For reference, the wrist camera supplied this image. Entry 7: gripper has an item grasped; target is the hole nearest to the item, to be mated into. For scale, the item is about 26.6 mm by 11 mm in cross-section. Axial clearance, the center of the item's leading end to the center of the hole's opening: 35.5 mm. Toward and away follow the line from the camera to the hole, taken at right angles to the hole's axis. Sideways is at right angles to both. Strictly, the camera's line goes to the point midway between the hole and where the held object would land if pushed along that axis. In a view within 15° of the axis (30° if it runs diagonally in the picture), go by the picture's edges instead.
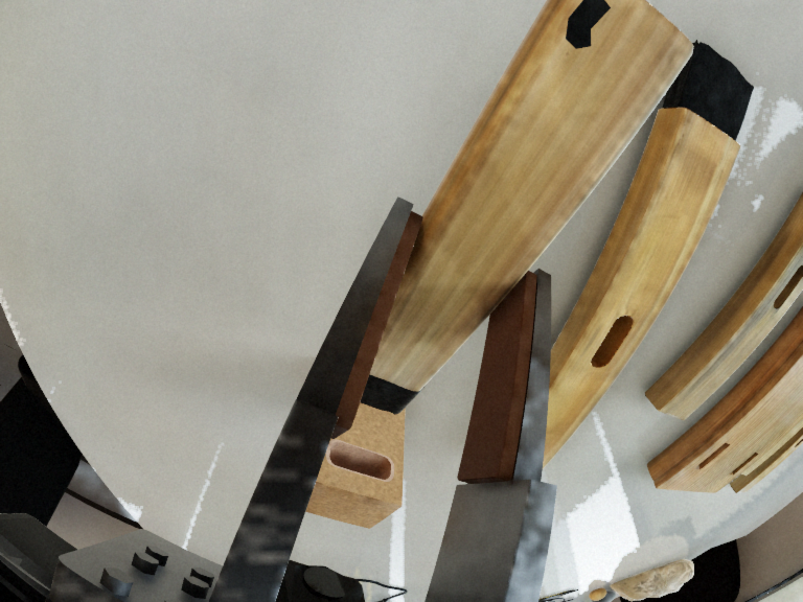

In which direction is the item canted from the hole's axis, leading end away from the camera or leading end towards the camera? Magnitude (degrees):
11° away
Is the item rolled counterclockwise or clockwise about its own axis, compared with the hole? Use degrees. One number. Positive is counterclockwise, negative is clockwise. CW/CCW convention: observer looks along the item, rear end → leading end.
-3
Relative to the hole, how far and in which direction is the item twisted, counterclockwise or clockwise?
It's twisted 3° clockwise.
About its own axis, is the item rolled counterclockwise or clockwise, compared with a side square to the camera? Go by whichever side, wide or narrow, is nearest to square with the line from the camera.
counterclockwise
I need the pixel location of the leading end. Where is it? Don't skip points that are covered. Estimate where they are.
(368, 393)
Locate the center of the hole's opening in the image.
(361, 460)
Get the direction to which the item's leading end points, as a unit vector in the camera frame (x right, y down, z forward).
[-0.39, 0.63, 0.67]
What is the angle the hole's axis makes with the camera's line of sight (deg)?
36
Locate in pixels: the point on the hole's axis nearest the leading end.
(401, 417)
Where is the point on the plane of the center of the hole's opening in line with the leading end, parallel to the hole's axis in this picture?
(333, 440)
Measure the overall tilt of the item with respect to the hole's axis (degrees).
12
